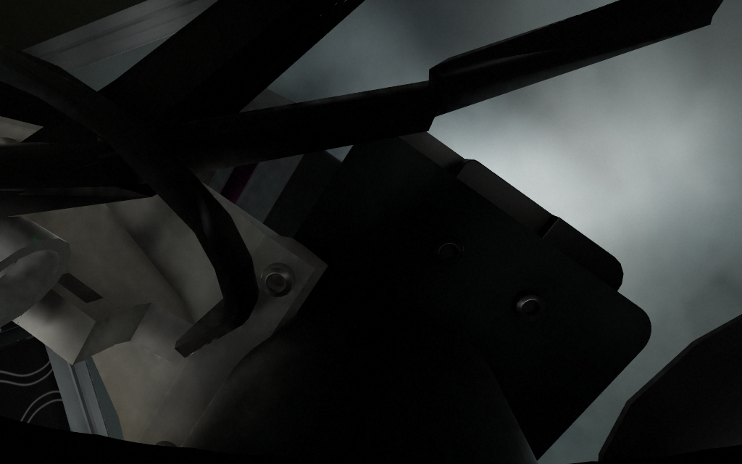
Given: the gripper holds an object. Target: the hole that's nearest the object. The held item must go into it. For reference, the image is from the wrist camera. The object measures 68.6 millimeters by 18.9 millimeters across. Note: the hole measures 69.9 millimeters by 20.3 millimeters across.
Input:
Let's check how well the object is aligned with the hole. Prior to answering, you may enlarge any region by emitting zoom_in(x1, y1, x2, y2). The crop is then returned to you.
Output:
zoom_in(50, 0, 460, 410)
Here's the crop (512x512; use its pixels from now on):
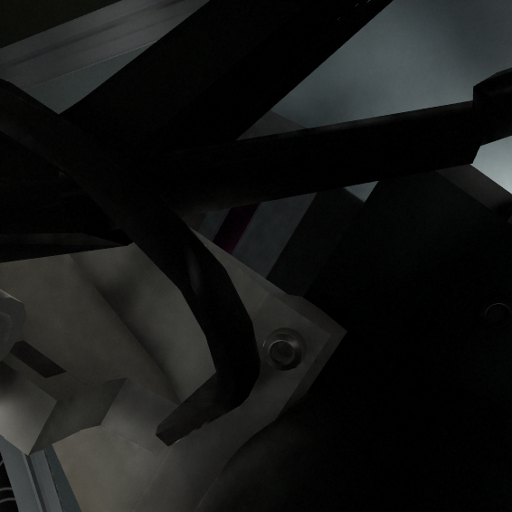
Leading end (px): [287, 255]
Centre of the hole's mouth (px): [219, 252]
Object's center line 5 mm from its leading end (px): [297, 263]
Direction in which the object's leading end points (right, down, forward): [-0.80, -0.58, 0.15]
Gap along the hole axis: 31.1 mm
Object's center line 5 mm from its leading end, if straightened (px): [297, 263]
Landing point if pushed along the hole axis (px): [223, 209]

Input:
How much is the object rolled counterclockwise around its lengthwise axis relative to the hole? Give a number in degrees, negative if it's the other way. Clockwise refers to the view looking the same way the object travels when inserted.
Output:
-1

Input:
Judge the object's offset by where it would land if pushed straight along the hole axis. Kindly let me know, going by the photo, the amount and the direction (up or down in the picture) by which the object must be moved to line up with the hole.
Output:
Down, 15.0 mm

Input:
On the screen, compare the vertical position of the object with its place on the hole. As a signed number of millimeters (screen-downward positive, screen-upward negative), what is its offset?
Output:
-15.0 mm

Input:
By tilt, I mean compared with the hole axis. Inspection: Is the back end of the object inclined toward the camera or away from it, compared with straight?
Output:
The back end is inclined 4° toward the camera.

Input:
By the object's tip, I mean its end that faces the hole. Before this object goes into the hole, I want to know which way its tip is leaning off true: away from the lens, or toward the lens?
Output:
Away from the lens

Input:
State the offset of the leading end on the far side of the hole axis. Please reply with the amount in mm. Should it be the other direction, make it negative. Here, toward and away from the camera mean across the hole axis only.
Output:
-21.1

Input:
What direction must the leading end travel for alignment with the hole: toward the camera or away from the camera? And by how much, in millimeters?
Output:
Away, 21.1 mm
